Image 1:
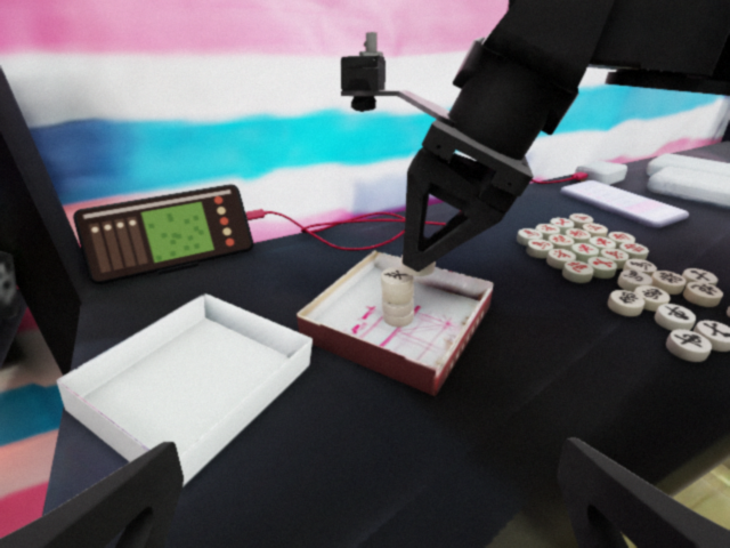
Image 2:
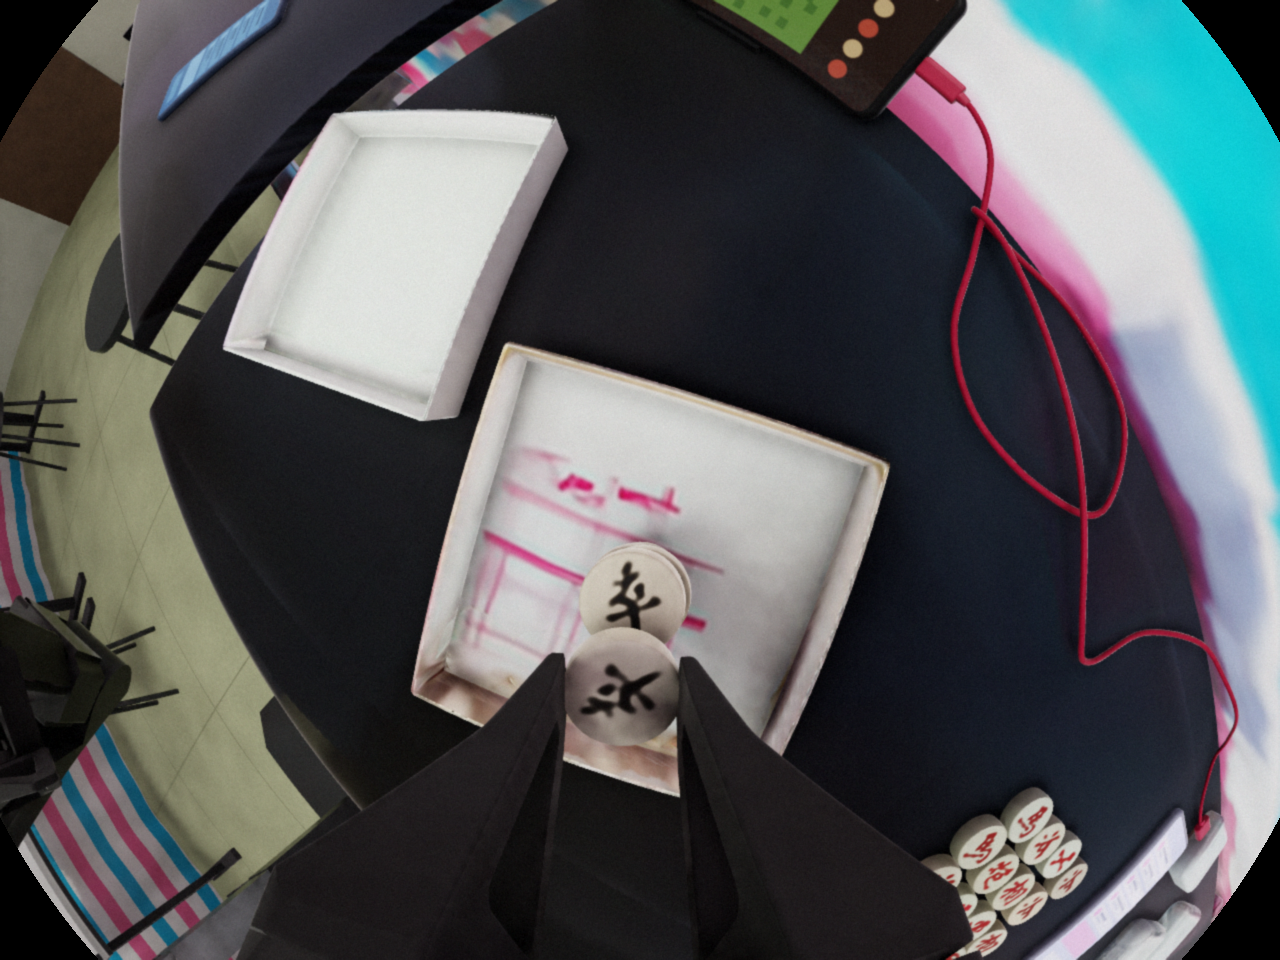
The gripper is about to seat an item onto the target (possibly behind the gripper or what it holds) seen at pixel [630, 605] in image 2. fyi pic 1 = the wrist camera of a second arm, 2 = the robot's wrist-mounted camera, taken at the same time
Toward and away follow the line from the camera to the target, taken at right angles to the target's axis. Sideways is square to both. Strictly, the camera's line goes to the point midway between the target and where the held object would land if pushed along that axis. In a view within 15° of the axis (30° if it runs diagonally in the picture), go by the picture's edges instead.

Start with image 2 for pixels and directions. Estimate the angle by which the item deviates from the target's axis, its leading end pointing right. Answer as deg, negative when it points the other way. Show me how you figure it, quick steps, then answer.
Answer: Leading end at x=622, y=678
10 mm back along its center line: x=621, y=695
If it were straight, that would be at x=616, y=695
The difference has a component of 4.9 px right
At about 4.61 px/mm, that's 4.9 / 4.61 = 1.1 mm
Its back end leans asin(1.1 / 10) = 6° that way, so its leading end points left
Answer: -6
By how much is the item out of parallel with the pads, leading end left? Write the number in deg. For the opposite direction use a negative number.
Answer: 0
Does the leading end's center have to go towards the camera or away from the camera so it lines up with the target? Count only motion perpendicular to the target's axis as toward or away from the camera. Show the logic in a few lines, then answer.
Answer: Image 2: leading end at x=622, y=678, target at x=630, y=605
Image 1: leading end at x=417, y=269, target at x=397, y=275
Let g be the gap along the axis, d the offset away from image 2's camera, and s the offset to the right in image 2
s ≈ 4.8 mm
In image 2 it looks 16.7 mm out along the axis: 0.26 g + 0.96 d - 0.07 s = 16.7
In image 1 it looks 4.7 mm out along the axis: 0.85 g - 0.27 d + 0.45 s = 4.7
Solving: g = 7.9 mm, d = 15.6 mm
Answer: Towards
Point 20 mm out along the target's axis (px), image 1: x=397, y=253
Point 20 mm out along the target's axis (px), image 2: x=619, y=627
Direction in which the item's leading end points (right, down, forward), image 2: [-0.01, 0.00, 1.00]
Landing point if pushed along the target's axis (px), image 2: x=626, y=667
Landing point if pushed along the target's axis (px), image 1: x=417, y=277
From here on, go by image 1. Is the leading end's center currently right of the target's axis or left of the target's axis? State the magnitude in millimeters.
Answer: Right, 15.9 mm
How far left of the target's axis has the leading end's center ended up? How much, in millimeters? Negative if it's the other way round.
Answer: -15.9
